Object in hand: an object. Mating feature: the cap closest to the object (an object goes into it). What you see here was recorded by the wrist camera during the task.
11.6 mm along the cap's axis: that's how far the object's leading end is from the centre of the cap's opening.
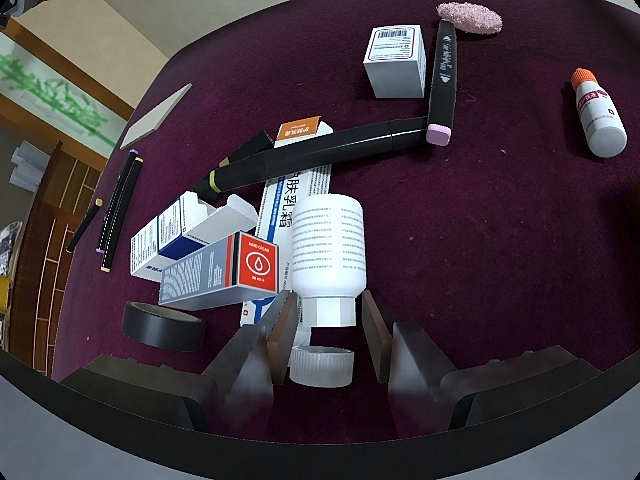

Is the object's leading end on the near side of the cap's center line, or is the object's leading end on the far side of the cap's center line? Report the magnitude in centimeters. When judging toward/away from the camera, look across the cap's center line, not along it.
Hard to tell from this view: probably between 1.80 cm to the near side and 0.10 cm to the far side. I'd look again from closer, or from another side.
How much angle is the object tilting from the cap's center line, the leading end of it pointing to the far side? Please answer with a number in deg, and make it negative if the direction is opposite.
0.7
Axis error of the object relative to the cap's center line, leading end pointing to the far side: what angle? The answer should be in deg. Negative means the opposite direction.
0.7
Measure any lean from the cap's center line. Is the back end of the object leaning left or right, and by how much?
Left, 5.1°
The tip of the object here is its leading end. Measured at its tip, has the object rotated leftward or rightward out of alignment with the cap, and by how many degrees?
Rightward, 5.1°
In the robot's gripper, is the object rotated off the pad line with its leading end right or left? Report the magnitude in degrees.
Left, 0.5°
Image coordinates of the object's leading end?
(329, 326)
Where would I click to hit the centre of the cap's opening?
(323, 349)
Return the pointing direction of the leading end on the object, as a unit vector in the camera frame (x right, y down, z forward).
[0.01, 0.96, -0.28]
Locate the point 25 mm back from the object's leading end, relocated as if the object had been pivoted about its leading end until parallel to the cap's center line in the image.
(333, 270)
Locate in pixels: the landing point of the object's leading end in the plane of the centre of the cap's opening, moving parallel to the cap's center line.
(327, 352)
